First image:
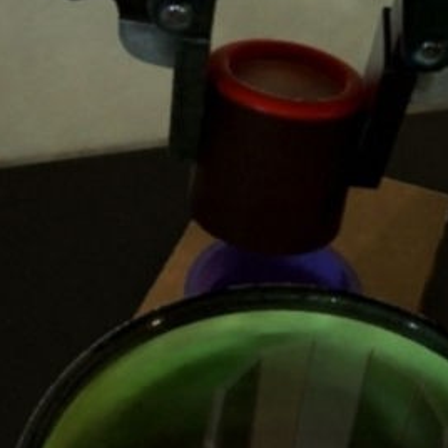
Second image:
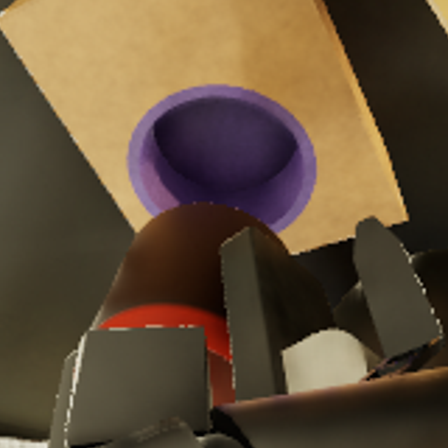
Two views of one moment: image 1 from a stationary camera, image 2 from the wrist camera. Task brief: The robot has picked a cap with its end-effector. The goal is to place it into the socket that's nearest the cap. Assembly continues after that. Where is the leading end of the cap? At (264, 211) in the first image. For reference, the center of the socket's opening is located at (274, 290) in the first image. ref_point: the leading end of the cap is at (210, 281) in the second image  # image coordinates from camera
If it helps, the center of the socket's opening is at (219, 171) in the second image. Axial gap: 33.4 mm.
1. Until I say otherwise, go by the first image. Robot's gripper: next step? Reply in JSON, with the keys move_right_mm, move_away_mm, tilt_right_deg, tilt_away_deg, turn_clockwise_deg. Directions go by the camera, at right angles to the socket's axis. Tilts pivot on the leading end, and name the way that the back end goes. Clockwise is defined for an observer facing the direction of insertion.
{"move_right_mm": 4.6, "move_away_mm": 5.8, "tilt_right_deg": -4, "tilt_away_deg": -10, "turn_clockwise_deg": 0}
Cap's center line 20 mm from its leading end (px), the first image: (278, 140)
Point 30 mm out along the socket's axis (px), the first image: (283, 208)
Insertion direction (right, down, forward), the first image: [-0.09, 0.68, 0.73]
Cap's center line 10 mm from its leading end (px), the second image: (203, 307)
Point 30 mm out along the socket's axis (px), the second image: (210, 245)
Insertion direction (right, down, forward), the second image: [0.14, -0.50, 0.86]
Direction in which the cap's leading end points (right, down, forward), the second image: [0.21, -0.33, 0.92]
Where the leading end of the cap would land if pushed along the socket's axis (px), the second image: (220, 194)
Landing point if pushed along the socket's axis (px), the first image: (255, 303)
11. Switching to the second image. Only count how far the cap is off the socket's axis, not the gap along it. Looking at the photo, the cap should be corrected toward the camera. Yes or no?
Yes
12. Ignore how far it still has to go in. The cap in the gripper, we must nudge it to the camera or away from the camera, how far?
To the camera, 7.3 mm.
